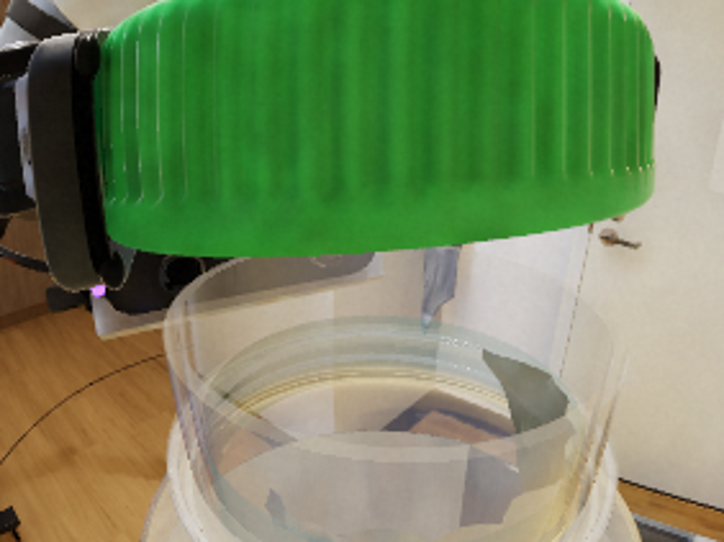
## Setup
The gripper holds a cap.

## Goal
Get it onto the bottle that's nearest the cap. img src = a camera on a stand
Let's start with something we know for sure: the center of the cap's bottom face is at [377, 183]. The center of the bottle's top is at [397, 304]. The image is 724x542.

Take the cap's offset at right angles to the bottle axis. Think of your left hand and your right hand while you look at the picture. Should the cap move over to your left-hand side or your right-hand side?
It should move over to the right-hand side.
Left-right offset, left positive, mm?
3.3 mm
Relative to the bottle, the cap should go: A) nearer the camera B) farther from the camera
A
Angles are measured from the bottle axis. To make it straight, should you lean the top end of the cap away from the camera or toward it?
toward
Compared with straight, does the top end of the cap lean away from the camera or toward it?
away
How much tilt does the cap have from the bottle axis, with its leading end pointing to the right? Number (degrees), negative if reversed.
8.1
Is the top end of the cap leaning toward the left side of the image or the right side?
Left side
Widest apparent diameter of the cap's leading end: 551 px
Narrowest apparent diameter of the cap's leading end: 93 px
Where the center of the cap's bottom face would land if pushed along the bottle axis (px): [370, 282]
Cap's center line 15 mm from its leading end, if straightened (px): [393, 48]
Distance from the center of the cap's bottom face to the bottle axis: 6.7 mm
